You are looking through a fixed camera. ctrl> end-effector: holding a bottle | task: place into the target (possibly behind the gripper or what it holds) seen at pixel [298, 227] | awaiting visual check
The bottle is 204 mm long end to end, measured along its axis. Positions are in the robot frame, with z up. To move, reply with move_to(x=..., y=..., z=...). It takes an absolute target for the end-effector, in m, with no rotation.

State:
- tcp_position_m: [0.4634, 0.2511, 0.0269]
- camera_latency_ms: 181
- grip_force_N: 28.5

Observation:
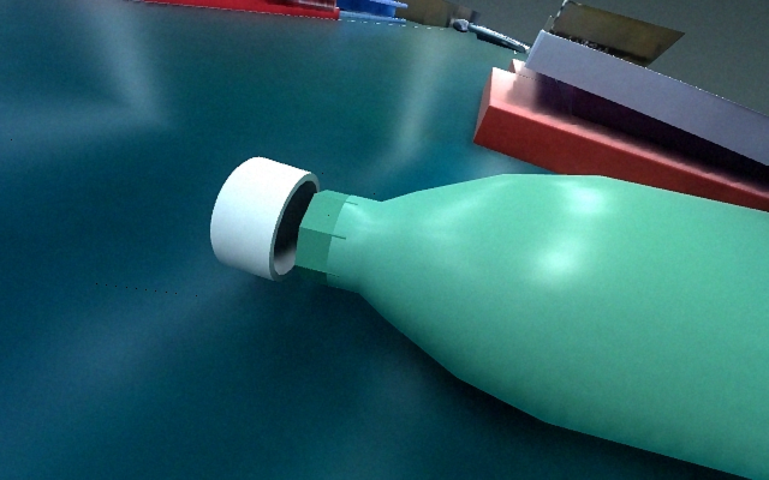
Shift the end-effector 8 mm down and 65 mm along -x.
move_to(x=0.3984, y=0.2511, z=0.0189)
